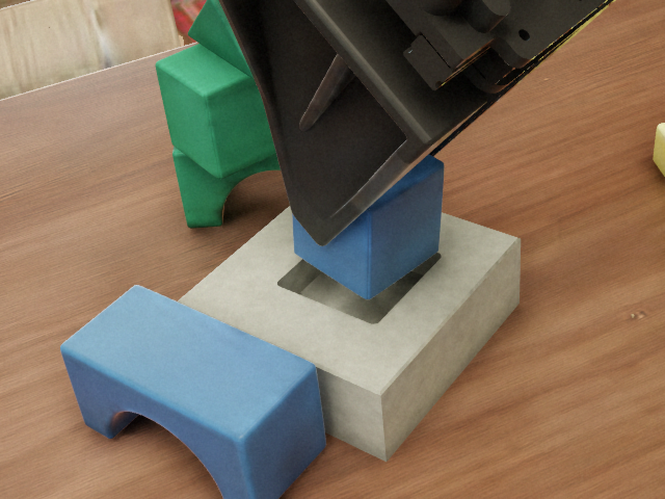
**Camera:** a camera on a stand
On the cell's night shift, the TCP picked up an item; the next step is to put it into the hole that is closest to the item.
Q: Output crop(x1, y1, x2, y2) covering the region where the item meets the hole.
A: crop(220, 100, 540, 420)
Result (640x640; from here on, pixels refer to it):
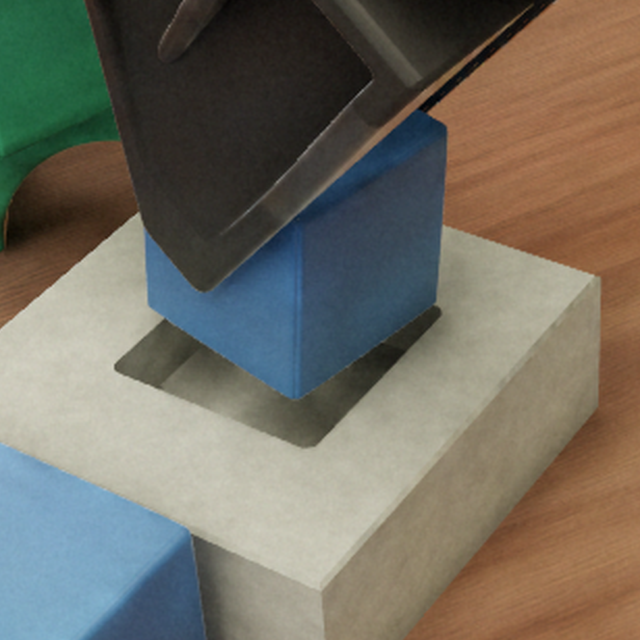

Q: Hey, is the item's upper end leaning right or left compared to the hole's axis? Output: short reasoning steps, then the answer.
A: Lower end at (291, 305)
10 mm back along its center line: (292, 247)
If it were straight, that would be at (286, 246)
The difference has a component of 6.0 px right
At about 7.57 px/mm, that's 6.0 / 7.57 = 0.8 mm
Its upper end leans asin(0.8 / 10) = 5° that way, so its lower end points left
=> Right

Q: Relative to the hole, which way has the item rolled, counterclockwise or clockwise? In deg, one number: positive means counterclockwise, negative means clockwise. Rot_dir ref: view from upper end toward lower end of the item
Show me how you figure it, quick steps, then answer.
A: Across its lower end, its midline runs from (217, 259) to (370, 353)
Matched to the hole, that would run from (206, 267) to (380, 345)
So it's rolled about 9° clockwise
=> -9

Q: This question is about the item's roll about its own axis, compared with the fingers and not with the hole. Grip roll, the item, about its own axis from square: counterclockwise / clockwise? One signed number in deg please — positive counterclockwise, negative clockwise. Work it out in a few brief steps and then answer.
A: Across its lower end, its midline runs from (217, 259) to (370, 353)
Square in the fingers, that would run from (209, 264) to (378, 347)
So it's rolled about 6° clockwise
=> -6

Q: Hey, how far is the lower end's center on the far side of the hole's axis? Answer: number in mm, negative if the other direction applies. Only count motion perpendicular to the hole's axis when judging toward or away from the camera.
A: 3.3

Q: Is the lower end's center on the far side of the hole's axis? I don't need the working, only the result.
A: Yes

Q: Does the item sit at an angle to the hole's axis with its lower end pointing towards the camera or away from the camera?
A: Away

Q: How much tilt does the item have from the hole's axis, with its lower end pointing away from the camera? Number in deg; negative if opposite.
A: 2

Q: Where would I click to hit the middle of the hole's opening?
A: (278, 339)

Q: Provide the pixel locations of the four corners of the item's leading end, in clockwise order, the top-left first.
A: (142, 307), (288, 213), (441, 303), (295, 407)

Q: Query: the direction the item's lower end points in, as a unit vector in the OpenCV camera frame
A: [0.01, 0.77, 0.64]

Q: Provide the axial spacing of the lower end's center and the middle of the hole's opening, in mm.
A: 3.0

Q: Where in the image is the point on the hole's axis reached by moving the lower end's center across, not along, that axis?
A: (277, 321)

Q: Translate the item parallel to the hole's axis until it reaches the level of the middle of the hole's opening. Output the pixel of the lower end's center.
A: (293, 322)

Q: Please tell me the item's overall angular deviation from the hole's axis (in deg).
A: 5
